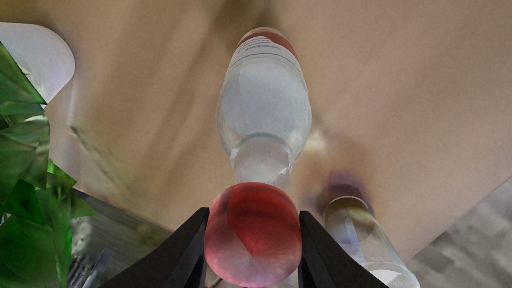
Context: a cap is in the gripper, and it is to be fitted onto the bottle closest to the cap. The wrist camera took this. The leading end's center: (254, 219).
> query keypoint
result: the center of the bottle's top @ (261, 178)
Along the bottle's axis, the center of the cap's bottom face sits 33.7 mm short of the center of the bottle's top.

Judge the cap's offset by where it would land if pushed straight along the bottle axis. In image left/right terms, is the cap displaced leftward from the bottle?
Yes
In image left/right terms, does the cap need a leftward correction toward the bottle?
No
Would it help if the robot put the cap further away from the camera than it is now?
Yes
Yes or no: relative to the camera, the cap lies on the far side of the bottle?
No
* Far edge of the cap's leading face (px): (253, 251)
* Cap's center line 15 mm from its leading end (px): (253, 251)
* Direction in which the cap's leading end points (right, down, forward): [0.02, -0.48, 0.88]
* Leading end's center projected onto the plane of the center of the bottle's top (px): (256, 167)
